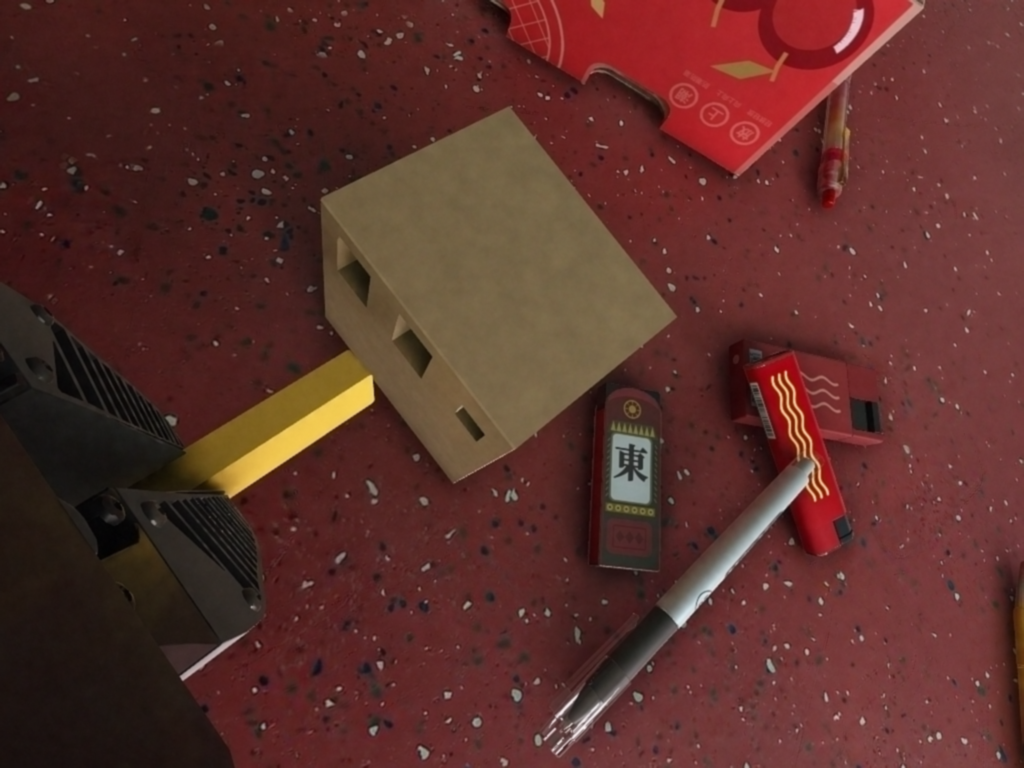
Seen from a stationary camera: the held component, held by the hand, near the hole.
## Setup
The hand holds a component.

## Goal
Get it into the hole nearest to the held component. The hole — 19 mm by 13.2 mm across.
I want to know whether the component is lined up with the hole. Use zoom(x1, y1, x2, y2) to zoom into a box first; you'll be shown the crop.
zoom(80, 140, 500, 560)
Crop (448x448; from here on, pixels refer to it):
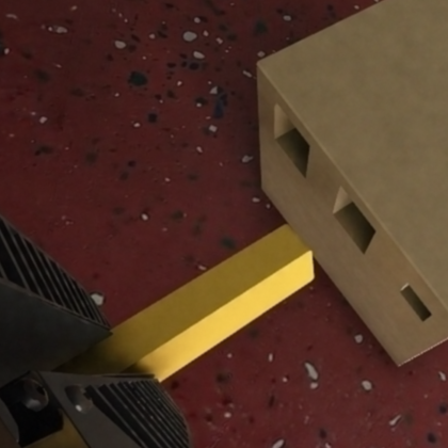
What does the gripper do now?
Tilt the component's rear end 3 degrees further from the camera, pivoting on its leading end. Turn it 13 degrees clockwise, as seen from its rear end. Then push it straight in.
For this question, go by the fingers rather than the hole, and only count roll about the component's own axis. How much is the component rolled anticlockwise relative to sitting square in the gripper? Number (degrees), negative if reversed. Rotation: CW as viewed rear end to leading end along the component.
+13
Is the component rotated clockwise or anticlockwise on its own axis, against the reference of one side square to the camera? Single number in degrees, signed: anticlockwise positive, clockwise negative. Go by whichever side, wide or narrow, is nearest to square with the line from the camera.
+26
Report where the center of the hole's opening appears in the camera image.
(352, 221)
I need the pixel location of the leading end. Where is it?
(301, 251)
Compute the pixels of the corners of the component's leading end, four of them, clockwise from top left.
(287, 222), (311, 249), (314, 278), (292, 253)
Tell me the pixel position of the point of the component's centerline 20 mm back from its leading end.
(222, 302)
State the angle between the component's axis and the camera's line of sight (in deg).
76
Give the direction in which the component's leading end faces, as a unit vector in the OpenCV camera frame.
[0.72, -0.54, 0.44]
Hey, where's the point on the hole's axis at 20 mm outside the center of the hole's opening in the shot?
(281, 268)
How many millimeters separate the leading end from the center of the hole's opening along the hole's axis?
14.4 mm
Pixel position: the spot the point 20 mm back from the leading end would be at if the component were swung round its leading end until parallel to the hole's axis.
(222, 303)
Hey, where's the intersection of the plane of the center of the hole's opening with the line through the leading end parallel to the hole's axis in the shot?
(352, 218)
